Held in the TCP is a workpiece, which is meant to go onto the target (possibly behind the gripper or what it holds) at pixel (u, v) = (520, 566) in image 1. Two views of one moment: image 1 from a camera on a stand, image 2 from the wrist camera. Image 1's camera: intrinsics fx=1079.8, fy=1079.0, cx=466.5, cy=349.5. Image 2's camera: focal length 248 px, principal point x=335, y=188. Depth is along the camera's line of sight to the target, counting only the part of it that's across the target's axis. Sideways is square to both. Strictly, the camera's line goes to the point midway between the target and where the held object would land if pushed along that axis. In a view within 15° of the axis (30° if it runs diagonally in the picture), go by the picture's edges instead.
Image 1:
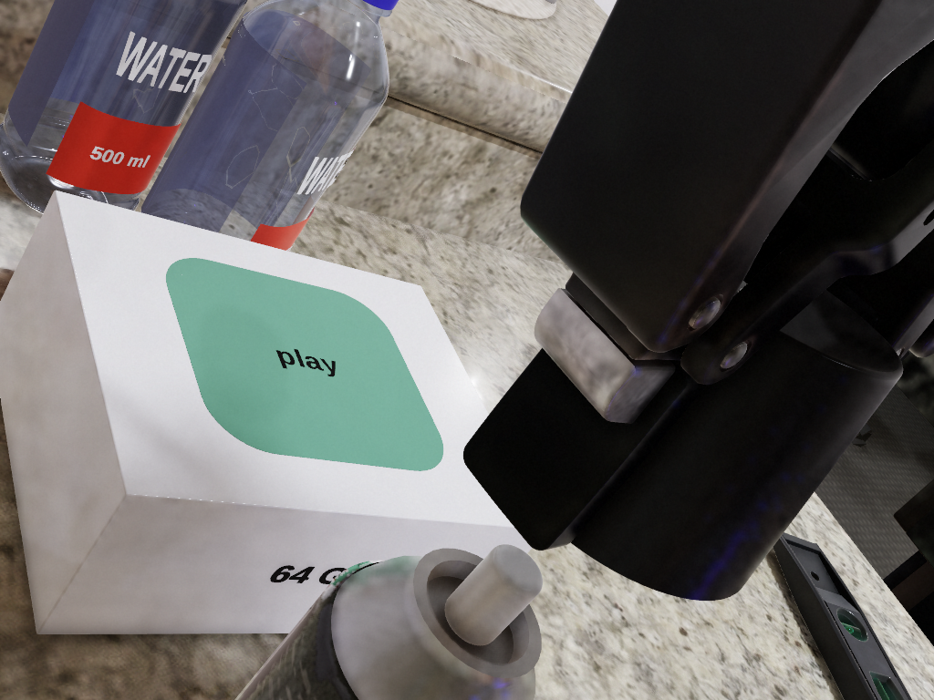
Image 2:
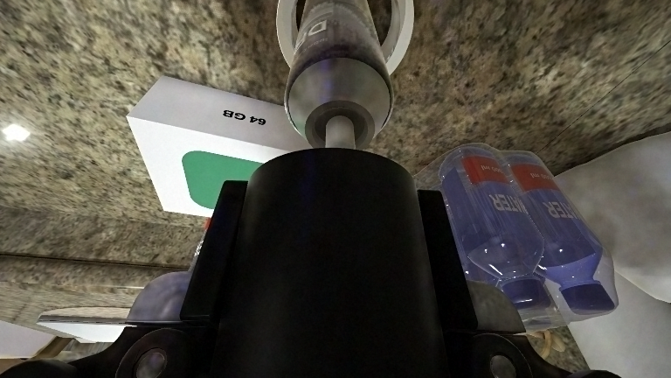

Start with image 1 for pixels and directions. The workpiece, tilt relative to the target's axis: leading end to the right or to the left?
right
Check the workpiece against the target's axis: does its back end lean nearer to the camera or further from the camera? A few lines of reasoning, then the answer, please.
Leading end at x=621, y=497
10 mm back along its center line: x=649, y=454
If it were straight, that would be at x=656, y=460
The difference has a component of 1.2 px further from the camera
At about 2.43 px/mm, that's 1.2 / 2.43 = 0.5 mm
Its back end leans asin(0.5 / 10) = 3° that way, so its leading end points nearer to the camera
=> further
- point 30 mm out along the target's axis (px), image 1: x=617, y=463
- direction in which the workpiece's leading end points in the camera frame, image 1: [-0.45, 0.81, 0.38]
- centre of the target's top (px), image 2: x=340, y=154
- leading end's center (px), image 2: x=331, y=198
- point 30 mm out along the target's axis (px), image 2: x=342, y=219
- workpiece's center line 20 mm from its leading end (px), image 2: x=331, y=262
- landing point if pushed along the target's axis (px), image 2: x=332, y=147
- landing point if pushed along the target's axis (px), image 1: x=542, y=579
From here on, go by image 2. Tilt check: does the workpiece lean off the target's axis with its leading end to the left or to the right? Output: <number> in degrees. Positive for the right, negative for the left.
1
